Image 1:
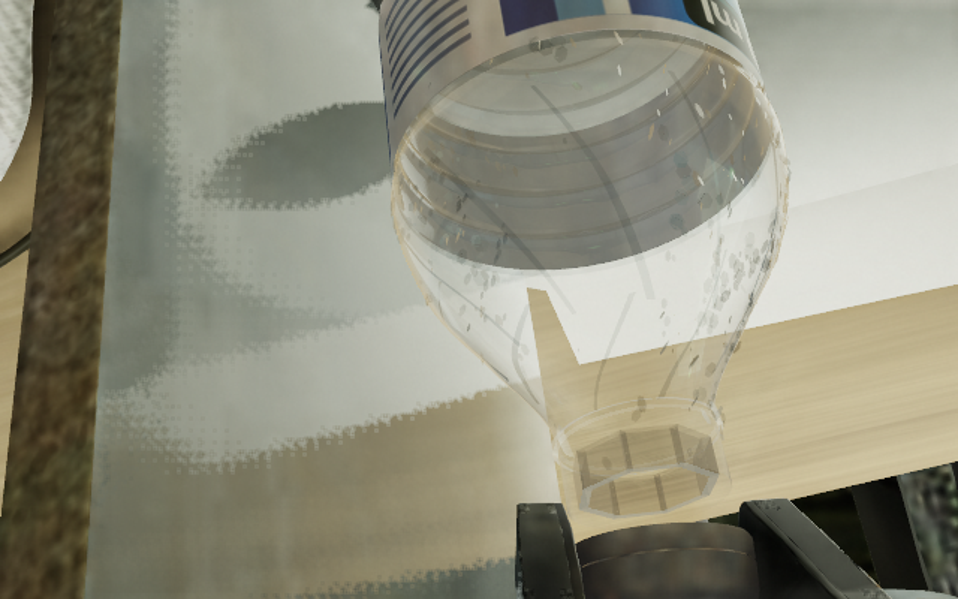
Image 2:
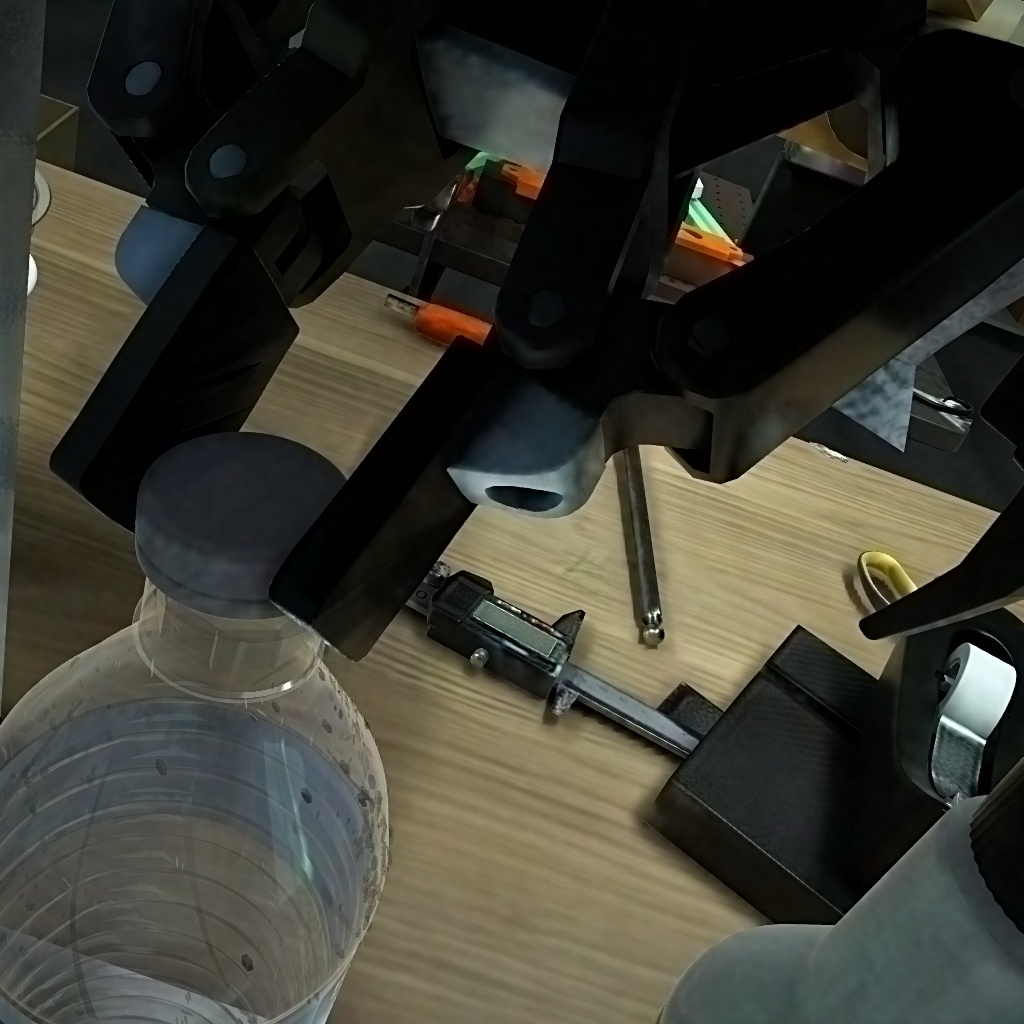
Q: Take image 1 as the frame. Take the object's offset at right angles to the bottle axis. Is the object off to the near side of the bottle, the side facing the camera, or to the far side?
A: far

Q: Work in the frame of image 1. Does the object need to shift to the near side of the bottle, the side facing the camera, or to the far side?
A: near

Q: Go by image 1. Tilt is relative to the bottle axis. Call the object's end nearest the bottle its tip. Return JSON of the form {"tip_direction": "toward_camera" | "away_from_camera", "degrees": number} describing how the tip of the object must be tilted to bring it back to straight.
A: {"tip_direction": "away_from_camera", "degrees": 4.8}

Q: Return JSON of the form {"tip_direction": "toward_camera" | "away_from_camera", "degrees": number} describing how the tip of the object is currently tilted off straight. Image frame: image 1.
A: {"tip_direction": "toward_camera", "degrees": 4.8}

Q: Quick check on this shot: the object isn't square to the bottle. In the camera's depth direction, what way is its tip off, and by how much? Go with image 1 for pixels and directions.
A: Toward the camera, 4.8°

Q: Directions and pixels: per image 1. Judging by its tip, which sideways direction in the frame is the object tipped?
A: Right

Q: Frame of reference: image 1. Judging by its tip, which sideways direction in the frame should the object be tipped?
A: Left
